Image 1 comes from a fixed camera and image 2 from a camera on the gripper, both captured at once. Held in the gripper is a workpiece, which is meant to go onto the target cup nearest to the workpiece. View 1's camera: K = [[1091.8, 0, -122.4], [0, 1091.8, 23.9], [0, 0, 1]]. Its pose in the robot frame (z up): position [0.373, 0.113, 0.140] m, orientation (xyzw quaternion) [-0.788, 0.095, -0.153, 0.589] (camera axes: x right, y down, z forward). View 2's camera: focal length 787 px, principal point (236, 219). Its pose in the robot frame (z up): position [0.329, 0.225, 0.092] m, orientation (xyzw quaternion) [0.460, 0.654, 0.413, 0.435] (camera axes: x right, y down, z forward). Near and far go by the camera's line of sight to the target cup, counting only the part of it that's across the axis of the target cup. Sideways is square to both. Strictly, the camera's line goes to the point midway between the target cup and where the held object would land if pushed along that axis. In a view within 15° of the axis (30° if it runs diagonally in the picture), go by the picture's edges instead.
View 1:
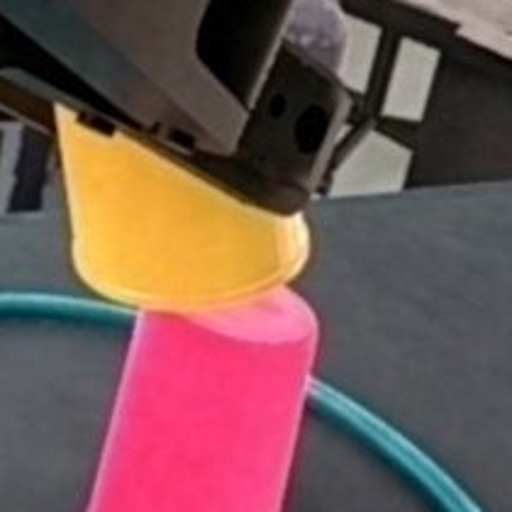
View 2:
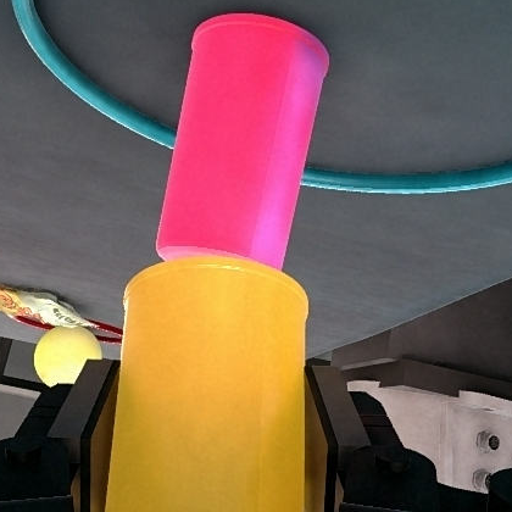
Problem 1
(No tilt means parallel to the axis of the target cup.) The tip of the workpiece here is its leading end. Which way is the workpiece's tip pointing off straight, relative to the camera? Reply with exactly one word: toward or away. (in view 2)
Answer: away

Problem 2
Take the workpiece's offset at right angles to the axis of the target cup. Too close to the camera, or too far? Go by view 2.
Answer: Too close.

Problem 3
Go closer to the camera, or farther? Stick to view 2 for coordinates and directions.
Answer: Farther.

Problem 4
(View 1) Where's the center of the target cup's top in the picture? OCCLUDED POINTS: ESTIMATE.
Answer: (233, 295)

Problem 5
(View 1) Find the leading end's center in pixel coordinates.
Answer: (188, 247)

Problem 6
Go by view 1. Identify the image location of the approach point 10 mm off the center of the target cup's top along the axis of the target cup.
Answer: (245, 242)

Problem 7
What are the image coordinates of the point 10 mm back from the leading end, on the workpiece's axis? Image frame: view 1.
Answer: (180, 193)

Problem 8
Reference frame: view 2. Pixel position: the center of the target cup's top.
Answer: (216, 267)

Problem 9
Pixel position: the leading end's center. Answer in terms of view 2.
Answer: (216, 302)

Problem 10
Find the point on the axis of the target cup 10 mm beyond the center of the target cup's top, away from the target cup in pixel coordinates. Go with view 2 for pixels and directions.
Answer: (207, 311)

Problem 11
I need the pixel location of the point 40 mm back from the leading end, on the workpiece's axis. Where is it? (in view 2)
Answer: (204, 505)

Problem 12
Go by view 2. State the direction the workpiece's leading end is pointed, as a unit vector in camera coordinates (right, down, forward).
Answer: [0.04, -0.83, 0.55]

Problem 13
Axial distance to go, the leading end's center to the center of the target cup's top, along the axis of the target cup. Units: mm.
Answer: 9.7 mm

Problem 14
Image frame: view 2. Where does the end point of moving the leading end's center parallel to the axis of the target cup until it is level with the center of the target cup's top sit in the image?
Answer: (225, 256)

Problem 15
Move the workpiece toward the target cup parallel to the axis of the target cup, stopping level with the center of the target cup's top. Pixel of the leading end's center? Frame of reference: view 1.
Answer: (176, 300)
